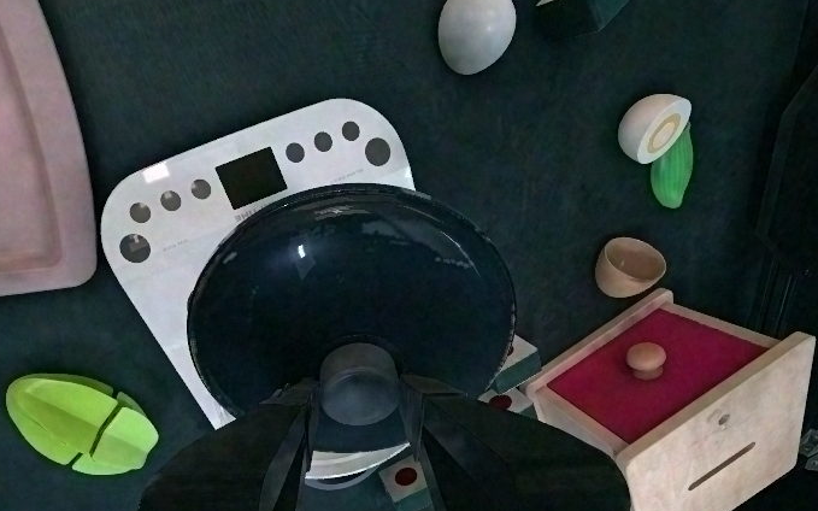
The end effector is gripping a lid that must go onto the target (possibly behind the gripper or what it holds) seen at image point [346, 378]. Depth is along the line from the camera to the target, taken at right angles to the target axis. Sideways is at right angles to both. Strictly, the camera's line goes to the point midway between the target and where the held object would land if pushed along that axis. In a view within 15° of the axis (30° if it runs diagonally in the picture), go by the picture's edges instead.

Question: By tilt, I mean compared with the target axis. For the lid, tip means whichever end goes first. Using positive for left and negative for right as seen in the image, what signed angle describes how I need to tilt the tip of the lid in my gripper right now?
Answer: 18°

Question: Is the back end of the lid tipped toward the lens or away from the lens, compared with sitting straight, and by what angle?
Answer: Away from the lens, 5°

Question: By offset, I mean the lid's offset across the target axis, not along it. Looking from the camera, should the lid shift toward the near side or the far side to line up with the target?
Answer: Far side

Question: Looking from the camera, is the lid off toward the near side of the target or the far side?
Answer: Near side

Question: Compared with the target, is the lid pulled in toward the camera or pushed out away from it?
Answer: Pulled in
